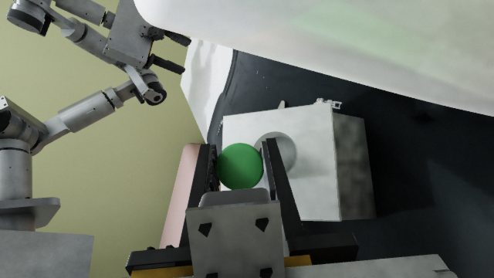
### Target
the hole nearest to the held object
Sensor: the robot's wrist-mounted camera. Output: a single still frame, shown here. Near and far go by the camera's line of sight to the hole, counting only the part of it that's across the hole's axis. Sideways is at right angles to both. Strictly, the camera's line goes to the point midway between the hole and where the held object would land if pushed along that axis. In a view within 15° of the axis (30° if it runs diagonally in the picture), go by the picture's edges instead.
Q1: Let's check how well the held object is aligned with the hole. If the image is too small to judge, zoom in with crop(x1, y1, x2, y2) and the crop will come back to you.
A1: crop(170, 108, 340, 278)
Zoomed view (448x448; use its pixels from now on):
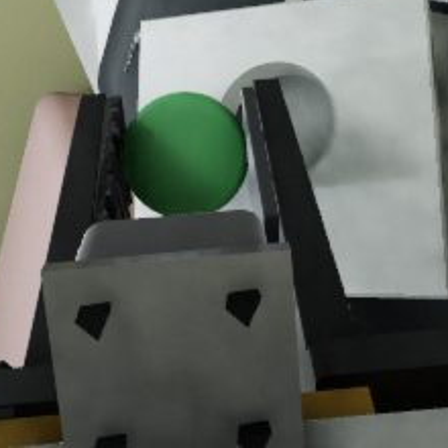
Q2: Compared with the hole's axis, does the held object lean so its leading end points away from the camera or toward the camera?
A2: Away
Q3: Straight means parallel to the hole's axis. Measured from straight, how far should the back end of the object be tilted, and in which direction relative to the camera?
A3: 24°, away from the camera
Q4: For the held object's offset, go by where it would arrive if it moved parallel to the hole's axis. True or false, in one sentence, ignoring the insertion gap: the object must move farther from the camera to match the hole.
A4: False, it must not move farther from the camera.
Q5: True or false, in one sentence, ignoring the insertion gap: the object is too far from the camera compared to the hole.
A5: True, it is too far from the camera.
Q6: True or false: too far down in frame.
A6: True
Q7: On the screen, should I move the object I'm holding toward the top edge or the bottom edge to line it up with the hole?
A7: top
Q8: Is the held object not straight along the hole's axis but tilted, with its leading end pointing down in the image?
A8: No
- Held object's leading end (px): (188, 148)
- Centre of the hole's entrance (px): (273, 120)
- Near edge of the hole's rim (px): (327, 148)
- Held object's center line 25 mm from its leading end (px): (184, 156)
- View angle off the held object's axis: 5 degrees
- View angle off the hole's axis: 19 degrees
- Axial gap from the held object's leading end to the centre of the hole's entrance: 10.5 mm
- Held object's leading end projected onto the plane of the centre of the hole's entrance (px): (201, 153)
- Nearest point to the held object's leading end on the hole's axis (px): (263, 113)
